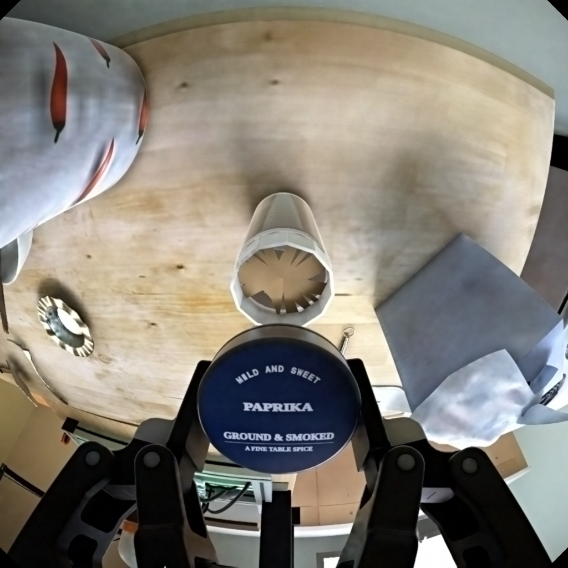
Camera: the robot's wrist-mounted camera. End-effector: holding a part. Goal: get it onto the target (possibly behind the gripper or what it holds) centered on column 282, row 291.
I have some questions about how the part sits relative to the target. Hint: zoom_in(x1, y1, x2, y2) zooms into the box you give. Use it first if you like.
zoom_in(120, 160, 440, 480)
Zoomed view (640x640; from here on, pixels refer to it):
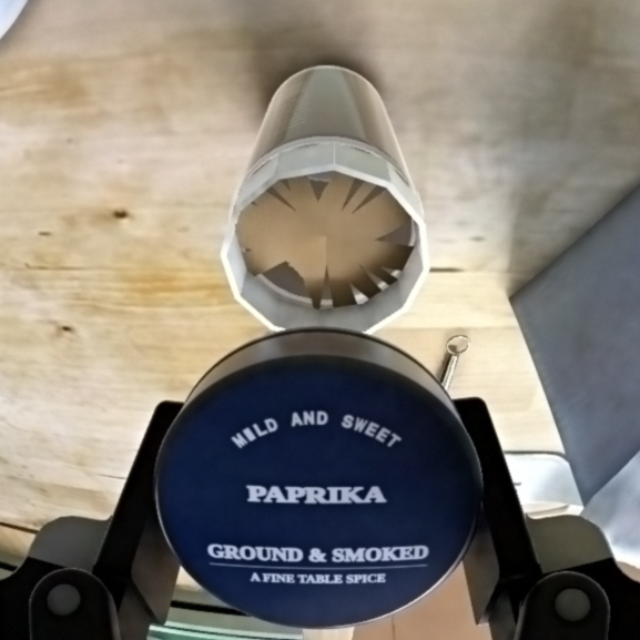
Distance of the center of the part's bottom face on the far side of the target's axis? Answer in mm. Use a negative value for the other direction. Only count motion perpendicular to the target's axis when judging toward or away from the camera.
16.1
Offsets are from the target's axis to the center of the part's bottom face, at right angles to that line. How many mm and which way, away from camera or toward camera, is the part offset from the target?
16.1 mm away from the camera.
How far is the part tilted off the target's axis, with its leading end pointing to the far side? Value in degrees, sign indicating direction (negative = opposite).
27
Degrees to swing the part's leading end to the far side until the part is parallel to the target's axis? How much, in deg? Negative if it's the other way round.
-27
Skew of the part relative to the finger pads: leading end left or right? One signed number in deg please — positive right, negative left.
-1
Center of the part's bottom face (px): (319, 467)
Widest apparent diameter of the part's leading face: 290 px
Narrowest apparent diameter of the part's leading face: 251 px
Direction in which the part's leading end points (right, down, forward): [0.01, -0.08, 1.00]
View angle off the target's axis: 33 degrees
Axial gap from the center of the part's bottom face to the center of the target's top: 41.4 mm
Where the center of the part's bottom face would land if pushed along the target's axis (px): (323, 321)
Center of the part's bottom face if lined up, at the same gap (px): (321, 408)
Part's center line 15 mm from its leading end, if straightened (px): (317, 542)
